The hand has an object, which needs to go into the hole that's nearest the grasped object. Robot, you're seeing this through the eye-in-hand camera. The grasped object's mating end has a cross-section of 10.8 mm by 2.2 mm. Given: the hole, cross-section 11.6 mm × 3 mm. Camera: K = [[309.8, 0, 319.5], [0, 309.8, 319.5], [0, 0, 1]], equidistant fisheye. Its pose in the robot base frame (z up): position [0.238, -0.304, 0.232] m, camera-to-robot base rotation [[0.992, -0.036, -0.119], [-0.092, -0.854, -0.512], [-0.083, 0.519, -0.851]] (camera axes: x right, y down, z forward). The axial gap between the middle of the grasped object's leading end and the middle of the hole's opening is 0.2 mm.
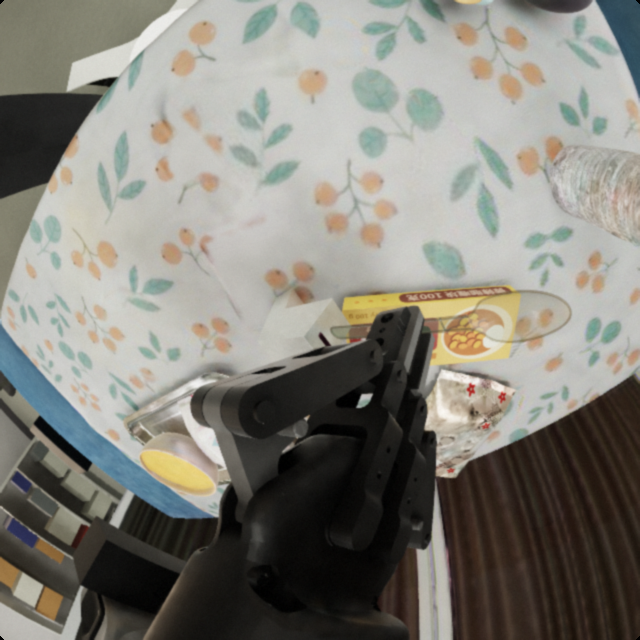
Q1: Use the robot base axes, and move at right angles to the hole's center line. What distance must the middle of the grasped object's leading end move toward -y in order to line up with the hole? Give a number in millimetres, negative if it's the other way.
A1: 2

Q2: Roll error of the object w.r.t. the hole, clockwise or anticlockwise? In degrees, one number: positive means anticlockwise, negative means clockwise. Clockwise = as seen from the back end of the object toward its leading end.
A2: 3

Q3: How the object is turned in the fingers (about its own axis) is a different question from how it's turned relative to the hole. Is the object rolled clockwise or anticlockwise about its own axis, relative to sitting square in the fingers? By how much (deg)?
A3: 1° anticlockwise

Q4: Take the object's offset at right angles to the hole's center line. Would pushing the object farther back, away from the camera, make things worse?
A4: Yes

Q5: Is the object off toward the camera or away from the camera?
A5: away from the camera

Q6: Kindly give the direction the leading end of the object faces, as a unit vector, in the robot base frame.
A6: [-0.77, -0.38, -0.51]

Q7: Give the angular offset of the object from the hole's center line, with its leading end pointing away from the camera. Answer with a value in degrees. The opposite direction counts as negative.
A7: -1

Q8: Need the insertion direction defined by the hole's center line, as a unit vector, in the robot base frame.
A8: [-0.76, -0.40, -0.51]

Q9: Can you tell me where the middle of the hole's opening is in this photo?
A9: [325, 341]

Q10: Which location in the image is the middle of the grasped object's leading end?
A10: [331, 333]

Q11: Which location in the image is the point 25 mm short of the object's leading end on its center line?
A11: [363, 330]

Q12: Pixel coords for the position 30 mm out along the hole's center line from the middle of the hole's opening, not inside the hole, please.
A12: [364, 338]

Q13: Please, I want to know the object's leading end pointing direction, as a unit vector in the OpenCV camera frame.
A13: [-0.68, 0.09, 0.72]

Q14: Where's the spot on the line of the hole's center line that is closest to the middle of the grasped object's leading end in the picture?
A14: [325, 341]

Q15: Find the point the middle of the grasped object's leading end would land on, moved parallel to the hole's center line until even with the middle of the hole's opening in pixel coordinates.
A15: [331, 333]

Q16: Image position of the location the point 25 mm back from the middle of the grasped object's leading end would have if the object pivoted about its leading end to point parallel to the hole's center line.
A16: [363, 330]
